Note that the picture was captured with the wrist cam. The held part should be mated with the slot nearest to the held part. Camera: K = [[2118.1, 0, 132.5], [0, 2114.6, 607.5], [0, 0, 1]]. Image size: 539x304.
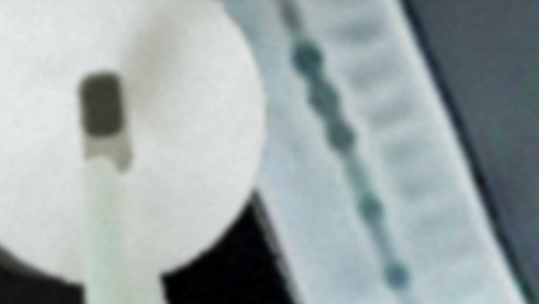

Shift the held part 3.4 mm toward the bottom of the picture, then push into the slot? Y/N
No. That move goes the wrong way. Turn the held part 24.2 degrees clockwise, as seen from its back end. Shift the held part 3.4 mm toward the top of the picture. Then guide it straight in.
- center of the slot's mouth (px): [105, 124]
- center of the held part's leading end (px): [114, 203]
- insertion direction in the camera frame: [-0.03, -0.33, 0.94]
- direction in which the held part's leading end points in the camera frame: [-0.03, -0.35, 0.93]
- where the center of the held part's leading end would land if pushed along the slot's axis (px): [107, 162]
